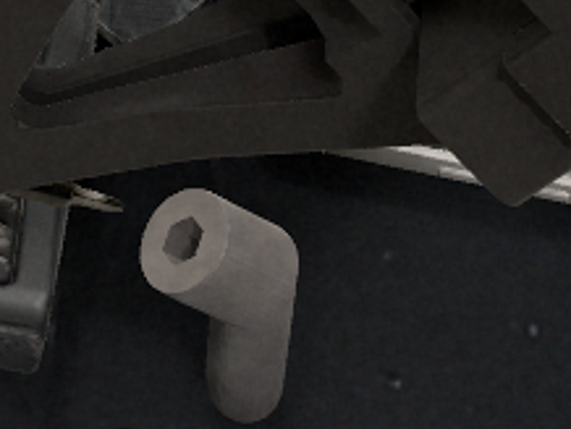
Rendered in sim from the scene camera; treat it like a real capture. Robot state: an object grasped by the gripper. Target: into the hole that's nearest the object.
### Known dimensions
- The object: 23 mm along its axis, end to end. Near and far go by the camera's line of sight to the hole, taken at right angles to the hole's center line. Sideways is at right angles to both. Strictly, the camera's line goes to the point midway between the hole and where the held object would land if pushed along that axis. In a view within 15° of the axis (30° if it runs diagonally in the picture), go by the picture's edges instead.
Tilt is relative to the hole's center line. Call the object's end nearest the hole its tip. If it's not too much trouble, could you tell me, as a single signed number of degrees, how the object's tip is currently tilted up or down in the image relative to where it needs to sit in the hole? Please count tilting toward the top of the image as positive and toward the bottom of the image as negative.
+9.7°
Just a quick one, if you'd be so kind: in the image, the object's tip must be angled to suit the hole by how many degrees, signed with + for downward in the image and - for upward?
+9.7°
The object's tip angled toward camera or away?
toward
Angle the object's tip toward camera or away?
away
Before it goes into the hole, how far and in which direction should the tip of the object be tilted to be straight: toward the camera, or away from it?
14.5° away from the camera
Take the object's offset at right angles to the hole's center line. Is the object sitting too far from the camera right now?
No
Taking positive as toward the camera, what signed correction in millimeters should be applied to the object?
-4.0 mm
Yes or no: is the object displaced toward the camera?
Yes
